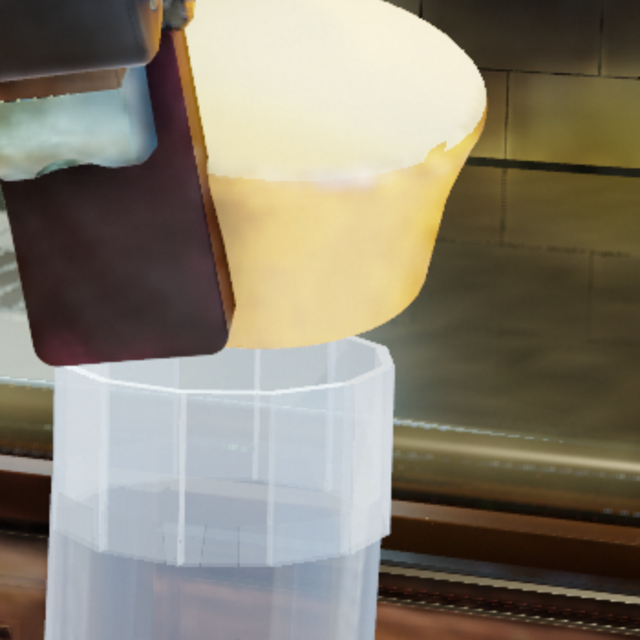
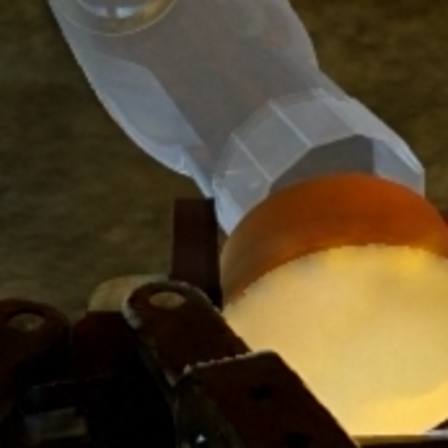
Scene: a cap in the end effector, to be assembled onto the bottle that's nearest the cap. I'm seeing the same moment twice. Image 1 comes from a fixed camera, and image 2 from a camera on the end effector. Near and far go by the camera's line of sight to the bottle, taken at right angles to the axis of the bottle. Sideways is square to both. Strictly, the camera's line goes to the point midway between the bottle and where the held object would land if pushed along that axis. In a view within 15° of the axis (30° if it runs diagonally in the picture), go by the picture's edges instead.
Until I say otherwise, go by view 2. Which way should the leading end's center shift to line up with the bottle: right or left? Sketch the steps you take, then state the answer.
Leading end at (337, 271), bottle at (340, 218)
Gap along the axis ≈ 14.2 mm
Pushed straight on, it lands at (306, 233)
Its miss has a component of 35.9 px left
Scale that way ≈ 4.96 px/mm
Offset = 35.9 / 4.96 = 7.2 mm
Answer: Right
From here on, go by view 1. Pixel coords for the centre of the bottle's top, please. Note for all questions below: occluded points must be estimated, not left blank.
(220, 354)
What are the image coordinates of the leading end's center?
(232, 249)
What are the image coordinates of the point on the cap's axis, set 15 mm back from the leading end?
(243, 134)
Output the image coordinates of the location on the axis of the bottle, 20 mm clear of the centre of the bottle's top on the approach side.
(223, 188)
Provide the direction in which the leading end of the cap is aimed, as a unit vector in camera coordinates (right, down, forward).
[-0.06, 0.86, 0.50]
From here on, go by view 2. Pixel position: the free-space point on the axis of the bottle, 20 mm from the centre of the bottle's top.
(387, 271)
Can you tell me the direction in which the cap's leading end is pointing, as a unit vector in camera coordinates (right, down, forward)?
[-0.02, -0.53, 0.85]
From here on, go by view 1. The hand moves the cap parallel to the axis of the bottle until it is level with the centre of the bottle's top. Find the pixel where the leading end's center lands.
(229, 369)
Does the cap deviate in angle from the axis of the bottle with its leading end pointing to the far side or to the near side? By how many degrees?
18 degrees to the far side
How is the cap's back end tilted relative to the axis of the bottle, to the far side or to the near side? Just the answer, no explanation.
Near side
